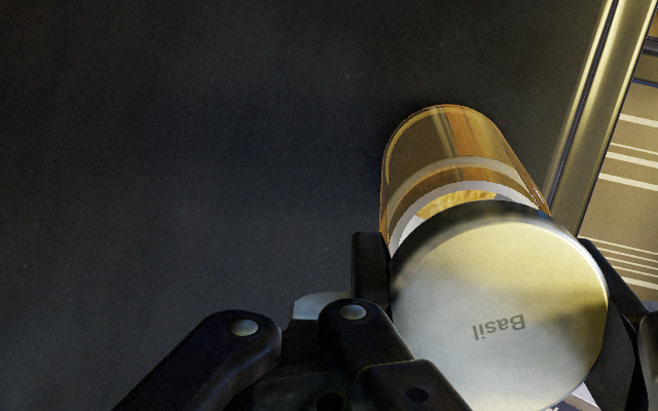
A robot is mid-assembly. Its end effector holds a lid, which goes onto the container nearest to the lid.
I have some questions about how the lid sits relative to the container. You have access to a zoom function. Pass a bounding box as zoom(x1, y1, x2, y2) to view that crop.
zoom(250, 21, 640, 411)
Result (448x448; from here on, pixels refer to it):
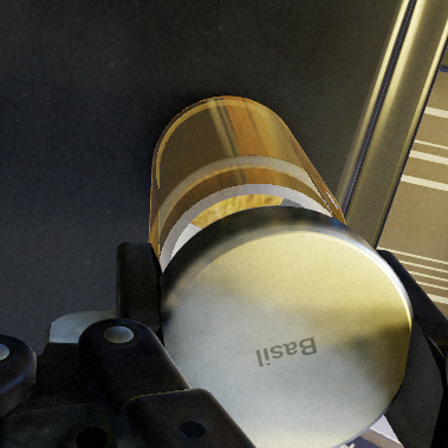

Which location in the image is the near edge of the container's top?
(223, 165)

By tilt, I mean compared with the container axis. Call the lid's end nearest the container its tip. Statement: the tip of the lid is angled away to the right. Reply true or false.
false

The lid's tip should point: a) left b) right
b

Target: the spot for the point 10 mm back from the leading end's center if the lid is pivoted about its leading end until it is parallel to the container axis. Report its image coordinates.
(277, 344)

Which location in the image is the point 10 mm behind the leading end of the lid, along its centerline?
(281, 343)

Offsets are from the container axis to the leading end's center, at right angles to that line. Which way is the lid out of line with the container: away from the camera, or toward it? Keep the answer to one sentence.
It is out of line away from the camera.

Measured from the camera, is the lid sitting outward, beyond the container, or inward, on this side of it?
Outward

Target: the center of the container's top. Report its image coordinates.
(248, 254)

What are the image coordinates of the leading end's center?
(269, 318)

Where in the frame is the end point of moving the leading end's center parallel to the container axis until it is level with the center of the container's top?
(253, 261)

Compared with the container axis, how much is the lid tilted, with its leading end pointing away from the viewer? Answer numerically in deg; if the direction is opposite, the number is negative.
+0.4

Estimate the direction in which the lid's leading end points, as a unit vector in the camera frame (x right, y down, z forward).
[0.00, -0.29, 0.96]

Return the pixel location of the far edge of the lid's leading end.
(298, 419)

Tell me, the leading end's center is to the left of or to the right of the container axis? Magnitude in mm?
Right, 0.7 mm

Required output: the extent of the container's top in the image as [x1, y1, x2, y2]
[152, 162, 347, 340]

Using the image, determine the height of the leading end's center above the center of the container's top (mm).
28.3 mm

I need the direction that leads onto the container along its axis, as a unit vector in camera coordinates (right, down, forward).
[0.08, -0.32, 0.94]
